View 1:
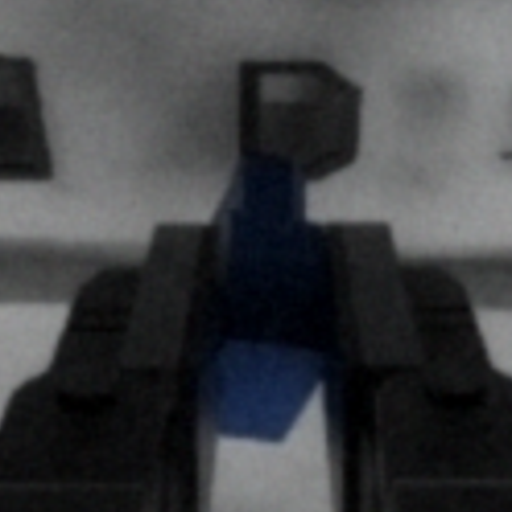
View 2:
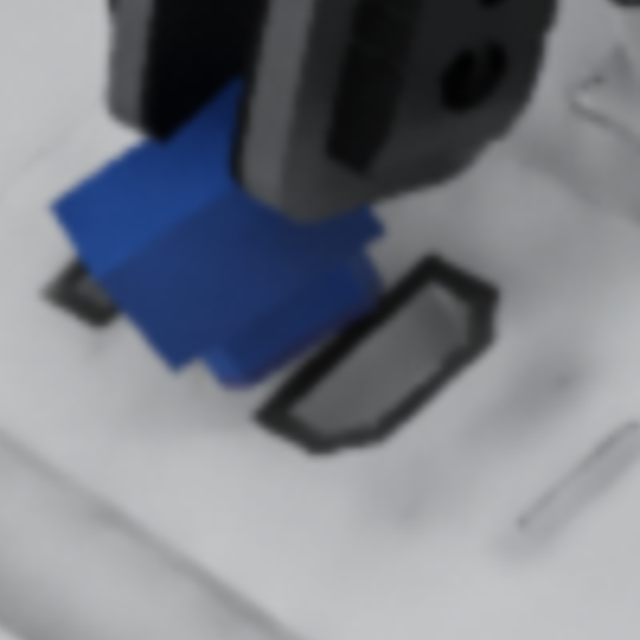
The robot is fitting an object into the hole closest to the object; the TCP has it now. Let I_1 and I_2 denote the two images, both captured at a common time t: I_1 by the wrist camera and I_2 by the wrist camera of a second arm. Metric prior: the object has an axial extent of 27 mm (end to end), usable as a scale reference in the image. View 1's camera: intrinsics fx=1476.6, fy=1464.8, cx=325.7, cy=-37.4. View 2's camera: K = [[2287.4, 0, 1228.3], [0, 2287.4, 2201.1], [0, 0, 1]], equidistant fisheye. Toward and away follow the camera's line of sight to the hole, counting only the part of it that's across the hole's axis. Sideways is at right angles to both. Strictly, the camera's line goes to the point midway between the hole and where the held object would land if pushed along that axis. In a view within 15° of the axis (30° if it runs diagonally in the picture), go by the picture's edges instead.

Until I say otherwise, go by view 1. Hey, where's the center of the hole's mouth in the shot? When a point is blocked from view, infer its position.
(299, 125)
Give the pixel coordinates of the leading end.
(258, 194)
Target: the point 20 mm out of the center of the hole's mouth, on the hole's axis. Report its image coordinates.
(297, 259)
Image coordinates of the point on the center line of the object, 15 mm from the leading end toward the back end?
(256, 301)
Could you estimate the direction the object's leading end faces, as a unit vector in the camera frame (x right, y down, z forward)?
[-0.02, -0.72, 0.70]
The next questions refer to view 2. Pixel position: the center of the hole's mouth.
(387, 361)
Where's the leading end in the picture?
(296, 323)
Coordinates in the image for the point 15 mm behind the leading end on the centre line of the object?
(233, 238)
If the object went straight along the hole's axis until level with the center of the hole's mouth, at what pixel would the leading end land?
(325, 369)
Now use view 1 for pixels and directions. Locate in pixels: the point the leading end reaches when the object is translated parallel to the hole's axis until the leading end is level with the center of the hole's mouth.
(260, 143)
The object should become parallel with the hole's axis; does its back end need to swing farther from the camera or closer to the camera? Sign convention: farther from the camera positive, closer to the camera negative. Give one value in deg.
-2
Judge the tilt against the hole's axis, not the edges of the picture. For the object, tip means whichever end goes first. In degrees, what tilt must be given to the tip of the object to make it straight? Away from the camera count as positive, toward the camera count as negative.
+2°
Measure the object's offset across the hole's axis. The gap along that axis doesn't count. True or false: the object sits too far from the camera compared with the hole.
True
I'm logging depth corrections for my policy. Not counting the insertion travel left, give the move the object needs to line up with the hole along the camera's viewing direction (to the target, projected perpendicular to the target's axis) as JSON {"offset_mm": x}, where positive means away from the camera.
{"offset_mm": -4}
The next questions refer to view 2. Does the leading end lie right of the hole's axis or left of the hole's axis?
left
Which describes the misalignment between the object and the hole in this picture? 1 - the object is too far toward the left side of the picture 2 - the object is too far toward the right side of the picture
1
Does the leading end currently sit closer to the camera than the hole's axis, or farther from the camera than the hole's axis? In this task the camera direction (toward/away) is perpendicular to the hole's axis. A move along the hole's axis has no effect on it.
farther
